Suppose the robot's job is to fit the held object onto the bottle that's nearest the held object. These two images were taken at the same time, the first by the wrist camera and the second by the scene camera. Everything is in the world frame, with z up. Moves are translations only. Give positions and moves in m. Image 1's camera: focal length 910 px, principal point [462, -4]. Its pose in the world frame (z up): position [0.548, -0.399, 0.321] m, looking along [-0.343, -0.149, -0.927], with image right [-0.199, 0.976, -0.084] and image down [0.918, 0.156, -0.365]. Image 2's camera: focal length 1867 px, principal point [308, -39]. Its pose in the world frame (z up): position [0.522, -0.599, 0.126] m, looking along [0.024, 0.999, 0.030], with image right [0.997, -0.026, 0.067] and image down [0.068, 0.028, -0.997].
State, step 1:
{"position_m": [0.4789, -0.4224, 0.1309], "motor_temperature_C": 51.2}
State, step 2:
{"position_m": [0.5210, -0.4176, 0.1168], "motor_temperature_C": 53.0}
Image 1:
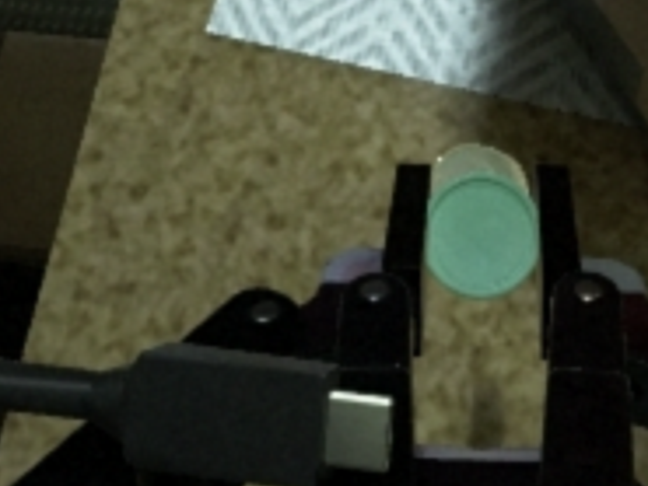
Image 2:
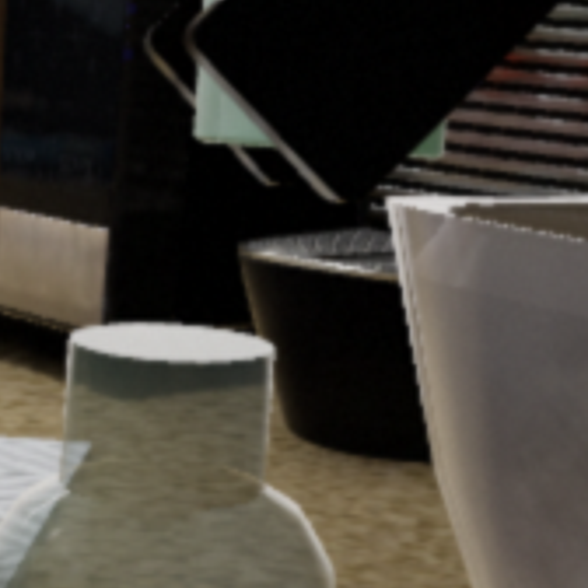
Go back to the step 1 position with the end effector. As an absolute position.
[0.4789, -0.4224, 0.1309]
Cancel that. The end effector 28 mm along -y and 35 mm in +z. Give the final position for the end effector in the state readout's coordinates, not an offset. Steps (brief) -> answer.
Now at [0.5210, -0.4176, 0.1168]
Move by [0.0000, -0.0280, 0.0350]
x: 0.5210 + 0.0000 = 0.5210
y: -0.4176 - 0.0280 = -0.4456
z: 0.1168 + 0.0350 = 0.1518
Answer: [0.5210, -0.4456, 0.1518]
